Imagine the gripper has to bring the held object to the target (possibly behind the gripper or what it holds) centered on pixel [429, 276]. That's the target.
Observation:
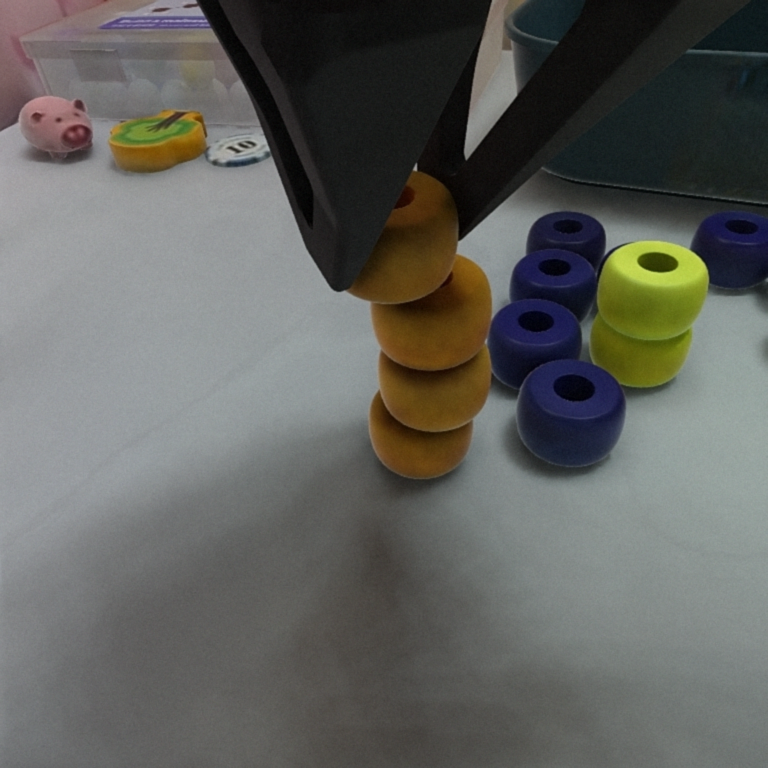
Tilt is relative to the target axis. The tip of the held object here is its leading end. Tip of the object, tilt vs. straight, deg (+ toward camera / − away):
-3.8°
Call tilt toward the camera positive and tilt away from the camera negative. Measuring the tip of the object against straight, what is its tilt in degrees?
-3.8°
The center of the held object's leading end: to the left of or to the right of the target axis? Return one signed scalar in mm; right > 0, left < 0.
-9
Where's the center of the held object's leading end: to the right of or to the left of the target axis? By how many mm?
9 mm left
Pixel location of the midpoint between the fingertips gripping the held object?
(385, 244)
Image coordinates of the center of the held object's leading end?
(390, 271)
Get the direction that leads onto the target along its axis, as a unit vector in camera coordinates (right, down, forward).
[0.08, 0.74, 0.67]
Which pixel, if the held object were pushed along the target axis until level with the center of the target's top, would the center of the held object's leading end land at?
(391, 285)
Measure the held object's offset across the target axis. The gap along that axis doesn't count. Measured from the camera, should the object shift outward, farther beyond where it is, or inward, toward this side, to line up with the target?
Outward
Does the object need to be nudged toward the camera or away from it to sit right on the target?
Away from it
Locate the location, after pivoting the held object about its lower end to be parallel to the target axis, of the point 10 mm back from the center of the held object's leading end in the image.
(387, 230)
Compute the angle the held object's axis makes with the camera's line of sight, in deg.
54.1
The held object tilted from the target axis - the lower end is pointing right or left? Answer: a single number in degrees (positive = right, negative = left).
-2.6
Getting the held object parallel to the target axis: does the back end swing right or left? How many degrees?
2.6° left
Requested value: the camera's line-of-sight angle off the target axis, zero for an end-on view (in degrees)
57.2
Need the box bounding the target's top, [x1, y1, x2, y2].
[375, 247, 484, 308]
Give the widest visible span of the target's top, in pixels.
110
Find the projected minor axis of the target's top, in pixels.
60
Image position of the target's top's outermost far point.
(427, 247)
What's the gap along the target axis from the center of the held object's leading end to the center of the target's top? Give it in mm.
4 mm
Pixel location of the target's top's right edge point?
(485, 272)
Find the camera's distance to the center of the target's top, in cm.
14.5 cm
